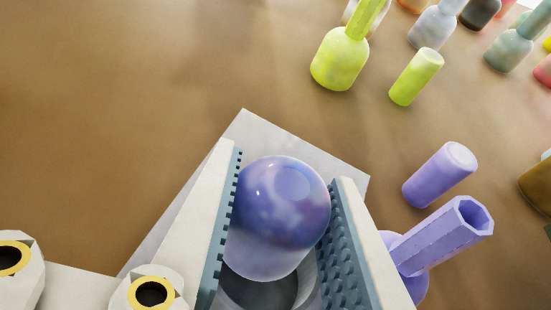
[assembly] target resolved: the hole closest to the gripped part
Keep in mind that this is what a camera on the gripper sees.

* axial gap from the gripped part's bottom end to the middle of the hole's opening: 2 mm
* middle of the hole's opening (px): (266, 257)
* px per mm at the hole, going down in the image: 3.0
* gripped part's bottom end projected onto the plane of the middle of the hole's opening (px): (257, 240)

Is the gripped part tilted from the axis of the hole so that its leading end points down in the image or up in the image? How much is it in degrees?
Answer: 1° down
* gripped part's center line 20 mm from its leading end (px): (277, 207)

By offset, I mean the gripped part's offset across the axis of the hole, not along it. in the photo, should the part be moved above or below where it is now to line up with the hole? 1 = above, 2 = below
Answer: 2

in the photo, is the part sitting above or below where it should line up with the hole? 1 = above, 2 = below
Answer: 1
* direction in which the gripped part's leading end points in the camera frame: [-0.30, 0.61, 0.74]
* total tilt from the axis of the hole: 1°
